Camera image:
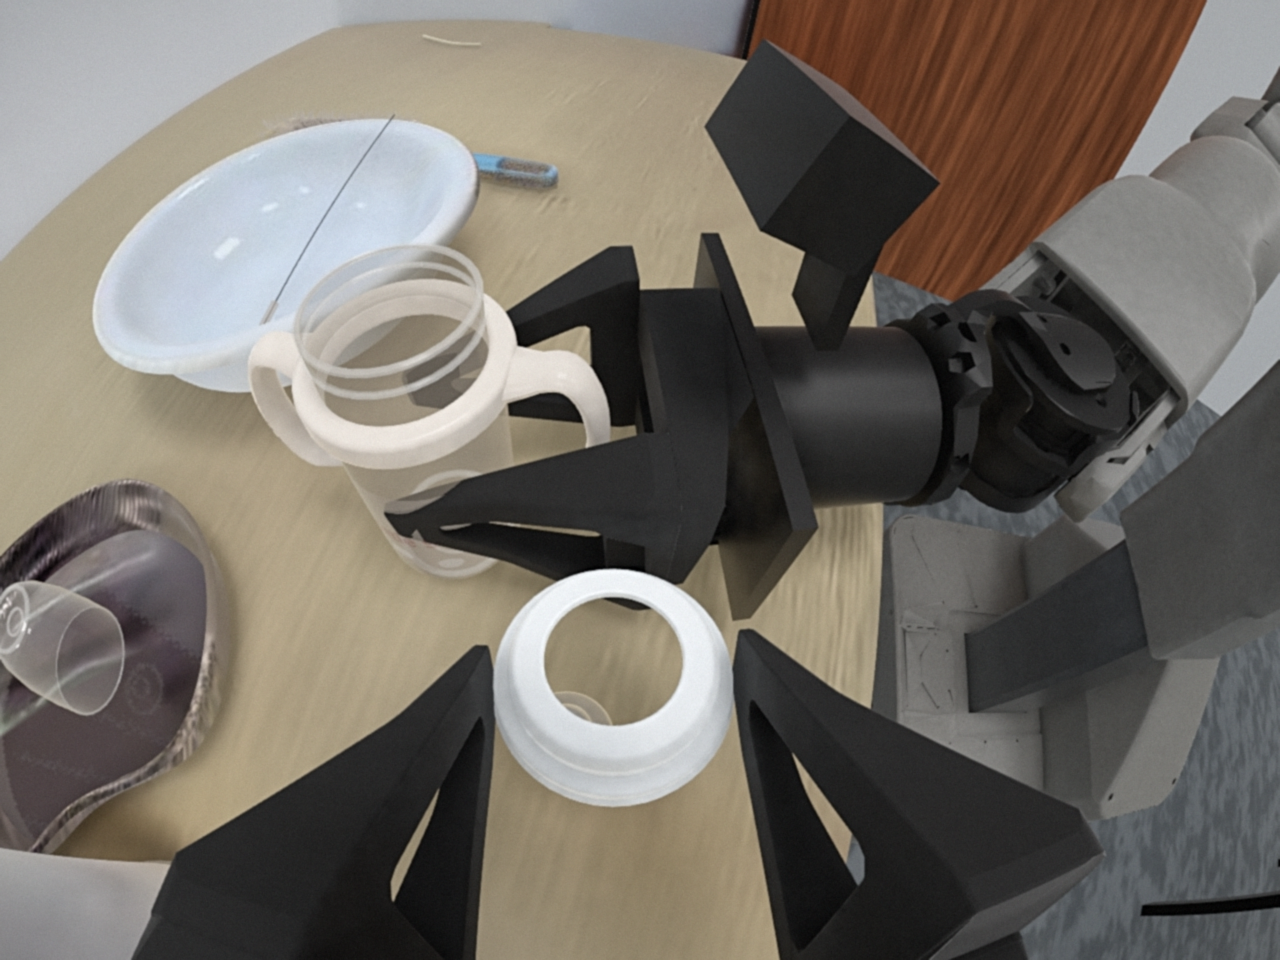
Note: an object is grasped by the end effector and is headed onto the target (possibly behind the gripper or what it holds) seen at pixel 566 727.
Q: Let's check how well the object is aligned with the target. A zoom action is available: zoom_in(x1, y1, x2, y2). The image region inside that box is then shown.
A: zoom_in(430, 530, 750, 850)
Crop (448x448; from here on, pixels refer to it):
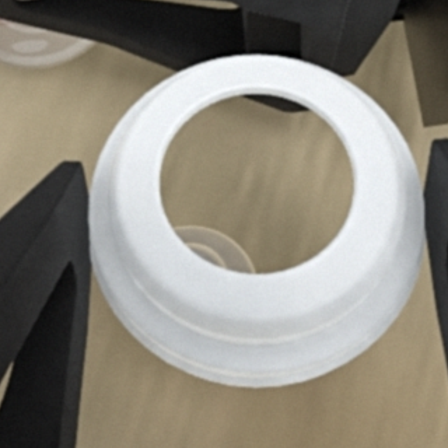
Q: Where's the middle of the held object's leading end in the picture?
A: [256, 222]
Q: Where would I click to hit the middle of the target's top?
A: [190, 276]
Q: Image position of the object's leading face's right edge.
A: [421, 220]
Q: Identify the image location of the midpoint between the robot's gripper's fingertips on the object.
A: [256, 184]
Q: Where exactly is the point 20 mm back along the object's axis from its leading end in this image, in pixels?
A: [257, 185]
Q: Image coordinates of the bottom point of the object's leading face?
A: [254, 387]
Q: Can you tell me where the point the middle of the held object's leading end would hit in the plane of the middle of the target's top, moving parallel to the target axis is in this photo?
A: [253, 230]
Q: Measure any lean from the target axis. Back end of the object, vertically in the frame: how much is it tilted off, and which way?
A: 4°, up
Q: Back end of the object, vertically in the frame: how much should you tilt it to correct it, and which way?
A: 4°, down
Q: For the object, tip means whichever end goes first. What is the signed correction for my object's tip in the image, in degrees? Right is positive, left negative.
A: -4°
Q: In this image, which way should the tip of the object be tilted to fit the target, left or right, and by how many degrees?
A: Left, 4 degrees
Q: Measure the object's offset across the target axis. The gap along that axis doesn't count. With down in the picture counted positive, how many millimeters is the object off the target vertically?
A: -8 mm
